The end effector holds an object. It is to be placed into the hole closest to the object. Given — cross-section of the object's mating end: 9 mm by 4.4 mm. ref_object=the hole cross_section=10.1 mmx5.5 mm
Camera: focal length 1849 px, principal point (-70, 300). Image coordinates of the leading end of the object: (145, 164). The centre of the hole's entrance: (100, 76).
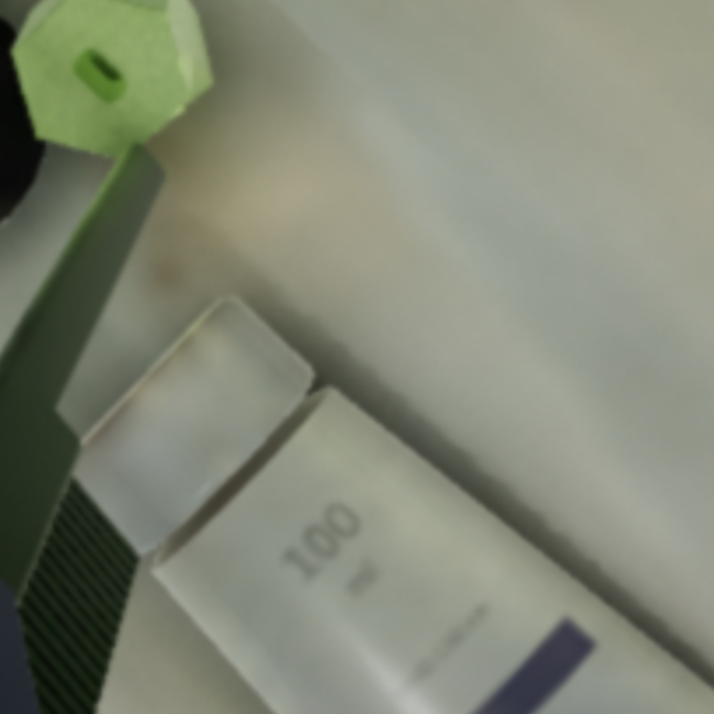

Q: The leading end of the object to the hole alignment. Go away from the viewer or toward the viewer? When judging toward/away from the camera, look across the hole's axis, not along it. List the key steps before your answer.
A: Leading end at (145, 164), hole at (100, 76)
Gap along the axis ≈ 0.6 mm
Pushed straight in, it lands at (145, 163)
Its miss has a component of 75.9 px away from the viewer
Scale that way ≈ 5.63 px/mm
Offset = 75.9 / 5.63 = 13.5 mm
Answer: Toward
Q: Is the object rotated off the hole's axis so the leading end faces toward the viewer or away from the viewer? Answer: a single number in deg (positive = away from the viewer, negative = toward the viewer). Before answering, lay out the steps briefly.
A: If it were straight, the object would be seen about 18° from end-on
It's seen about 14° from end-on
Its tail end leans 18 - 14 = 4° toward the viewer, so its leading end points away from the viewer
Answer: 4
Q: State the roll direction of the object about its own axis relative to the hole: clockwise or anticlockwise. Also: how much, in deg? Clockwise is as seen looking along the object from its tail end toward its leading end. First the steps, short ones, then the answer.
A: Across its leading end, its midline runs from (129, 144) to (161, 184)
Matched to the hole, that would run from (127, 145) to (163, 183)
So it's rolled about 5° clockwise
Answer: 5° clockwise
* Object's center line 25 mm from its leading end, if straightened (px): (137, 212)
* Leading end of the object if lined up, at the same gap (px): (99, 77)
